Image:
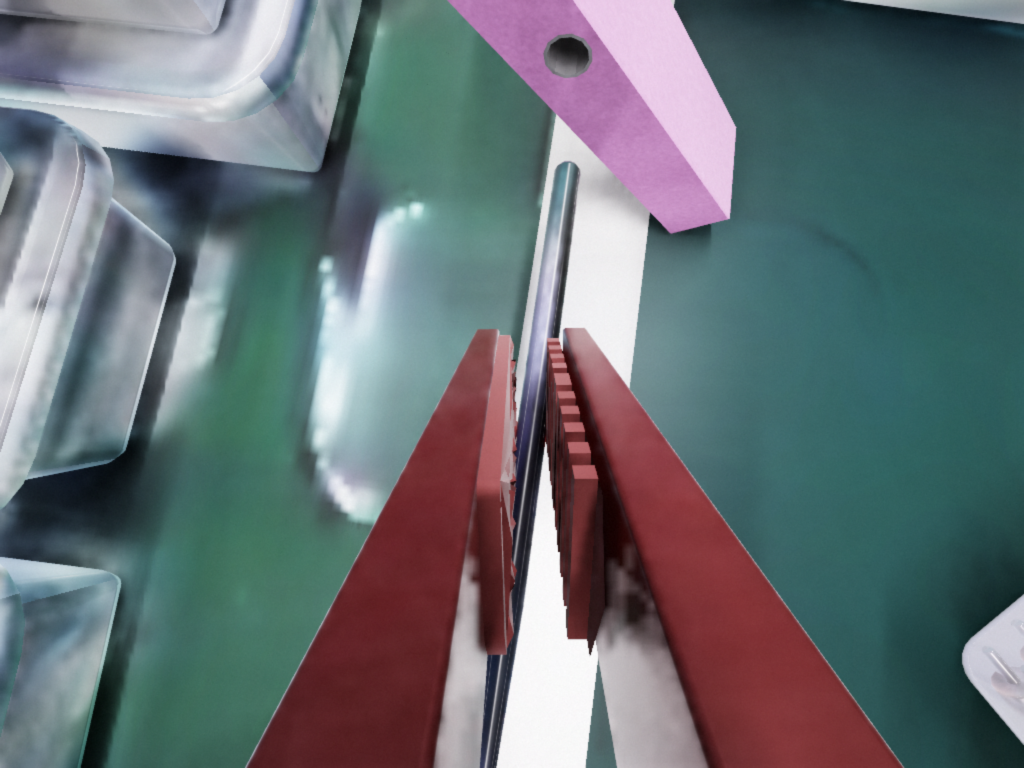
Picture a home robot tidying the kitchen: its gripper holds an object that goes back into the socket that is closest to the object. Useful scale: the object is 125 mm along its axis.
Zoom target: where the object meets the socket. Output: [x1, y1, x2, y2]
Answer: [390, 0, 790, 400]
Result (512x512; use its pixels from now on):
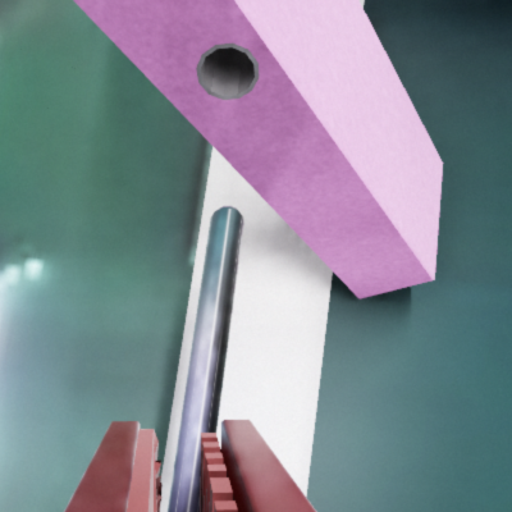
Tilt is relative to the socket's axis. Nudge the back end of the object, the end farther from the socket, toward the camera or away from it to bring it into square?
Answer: Away from it
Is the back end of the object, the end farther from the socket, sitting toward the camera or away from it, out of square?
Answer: Toward the camera
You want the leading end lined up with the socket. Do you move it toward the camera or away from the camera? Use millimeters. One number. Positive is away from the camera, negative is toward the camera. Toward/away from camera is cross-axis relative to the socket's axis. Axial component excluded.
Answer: -3.6
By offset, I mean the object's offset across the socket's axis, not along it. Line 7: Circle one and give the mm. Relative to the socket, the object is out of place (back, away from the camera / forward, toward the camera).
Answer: Back, away from the camera, 3.6 mm
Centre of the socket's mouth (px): [227, 73]
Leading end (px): [228, 214]
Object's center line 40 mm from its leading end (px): [197, 436]
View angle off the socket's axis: 44°
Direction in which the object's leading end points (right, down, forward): [0.15, -0.96, 0.22]
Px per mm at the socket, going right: 5.9
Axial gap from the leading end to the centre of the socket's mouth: 23.4 mm
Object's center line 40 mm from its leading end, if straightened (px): [198, 442]
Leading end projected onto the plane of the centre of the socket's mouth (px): [244, 93]
